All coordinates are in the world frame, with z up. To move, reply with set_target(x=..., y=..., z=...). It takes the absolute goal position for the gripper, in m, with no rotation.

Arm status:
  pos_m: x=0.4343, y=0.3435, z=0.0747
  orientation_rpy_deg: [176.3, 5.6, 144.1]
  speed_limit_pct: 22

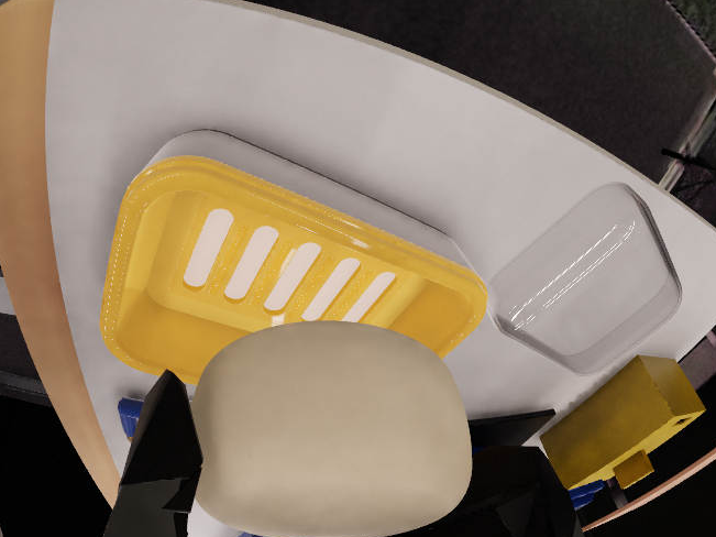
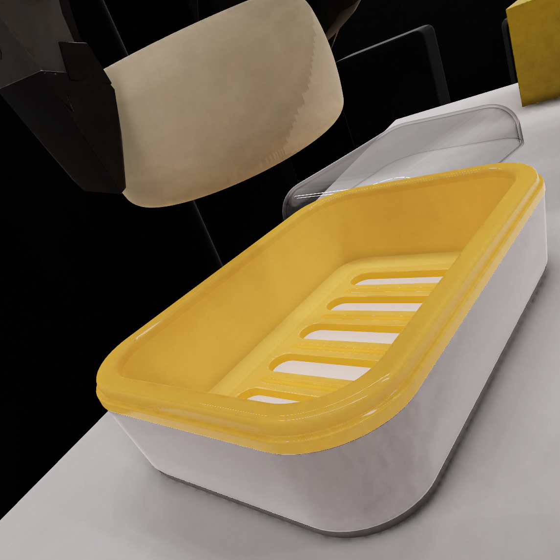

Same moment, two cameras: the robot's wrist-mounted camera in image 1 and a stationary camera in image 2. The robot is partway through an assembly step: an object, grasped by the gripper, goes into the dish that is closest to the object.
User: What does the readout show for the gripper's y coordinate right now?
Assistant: 0.3435
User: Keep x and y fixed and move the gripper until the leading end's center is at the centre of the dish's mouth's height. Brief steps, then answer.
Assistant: Now at x=0.4343, y=0.3435, z=0.0747
Move by x=0.0000, y=0.0000, z=-0.0347
x: 0.4343 + 0.0000 = 0.4343
y: 0.3435 + 0.0000 = 0.3435
z: 0.0747 - 0.0347 = 0.0400
Answer: set_target(x=0.4343, y=0.3435, z=0.0400)
